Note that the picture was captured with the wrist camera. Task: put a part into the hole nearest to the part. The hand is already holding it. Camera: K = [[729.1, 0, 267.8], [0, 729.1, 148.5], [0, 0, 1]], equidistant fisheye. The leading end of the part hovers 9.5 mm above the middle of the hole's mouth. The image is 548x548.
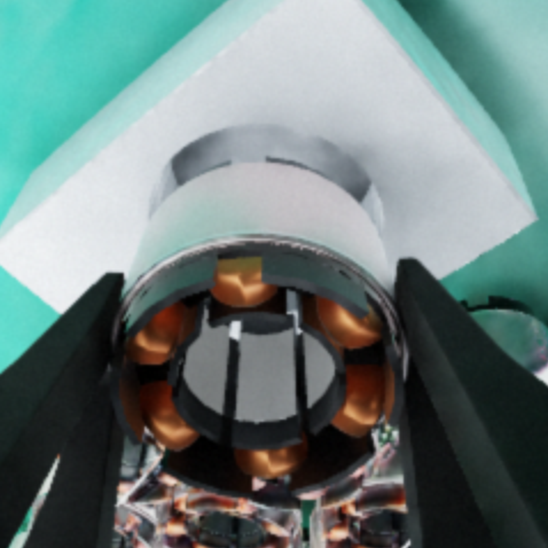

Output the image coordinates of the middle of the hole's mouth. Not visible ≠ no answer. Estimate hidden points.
[264, 227]

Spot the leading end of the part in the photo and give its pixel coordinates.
[261, 259]

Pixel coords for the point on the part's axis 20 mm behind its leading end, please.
[259, 318]

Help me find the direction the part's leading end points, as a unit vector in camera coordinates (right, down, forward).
[0.01, -0.34, 0.94]

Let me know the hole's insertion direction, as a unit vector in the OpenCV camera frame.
[0.06, -0.51, 0.85]

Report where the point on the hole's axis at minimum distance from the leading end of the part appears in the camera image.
[261, 258]

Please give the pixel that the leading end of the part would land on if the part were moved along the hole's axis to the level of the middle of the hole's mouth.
[264, 228]

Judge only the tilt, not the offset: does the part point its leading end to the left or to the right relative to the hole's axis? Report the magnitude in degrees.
2° left

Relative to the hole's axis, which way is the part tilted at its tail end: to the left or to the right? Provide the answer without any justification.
right

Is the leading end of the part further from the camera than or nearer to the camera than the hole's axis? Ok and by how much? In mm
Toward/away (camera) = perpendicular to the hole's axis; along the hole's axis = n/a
0 mm

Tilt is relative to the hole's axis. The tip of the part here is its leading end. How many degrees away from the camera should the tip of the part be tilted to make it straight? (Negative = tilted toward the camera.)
-11°

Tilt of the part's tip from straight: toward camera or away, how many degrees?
Away, 11°
